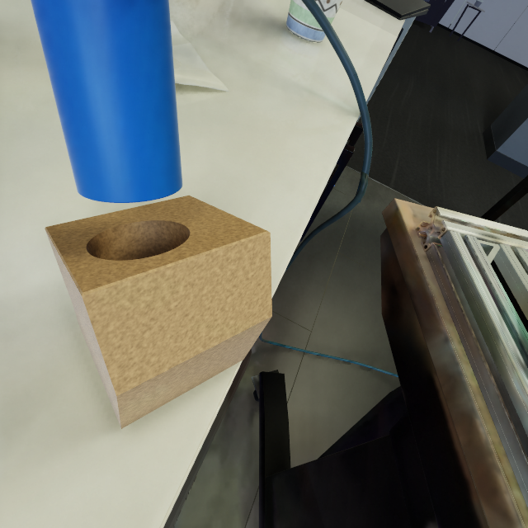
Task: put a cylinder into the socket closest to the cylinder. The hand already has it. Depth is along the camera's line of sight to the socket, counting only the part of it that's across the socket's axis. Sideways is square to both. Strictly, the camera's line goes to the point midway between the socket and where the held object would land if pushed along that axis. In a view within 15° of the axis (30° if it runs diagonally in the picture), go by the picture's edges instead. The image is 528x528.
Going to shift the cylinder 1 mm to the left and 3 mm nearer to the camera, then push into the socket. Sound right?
No. Swing the cylinder's tail end 3.2 deg to the left and 3.7 deg further from the camera, pivoting on its leading end. Then make that move, and guide it straight in.

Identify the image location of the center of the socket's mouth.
(140, 237)

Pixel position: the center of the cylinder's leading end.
(132, 186)

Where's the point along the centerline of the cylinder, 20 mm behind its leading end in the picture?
(121, 115)

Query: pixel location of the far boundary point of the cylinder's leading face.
(129, 173)

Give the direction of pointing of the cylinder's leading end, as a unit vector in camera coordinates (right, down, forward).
[-0.05, 0.86, 0.51]

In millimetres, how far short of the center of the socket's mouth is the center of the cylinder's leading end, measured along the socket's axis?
16 mm

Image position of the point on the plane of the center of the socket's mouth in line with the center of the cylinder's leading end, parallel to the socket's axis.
(142, 233)

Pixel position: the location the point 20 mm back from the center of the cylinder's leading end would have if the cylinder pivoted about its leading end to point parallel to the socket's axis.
(116, 114)
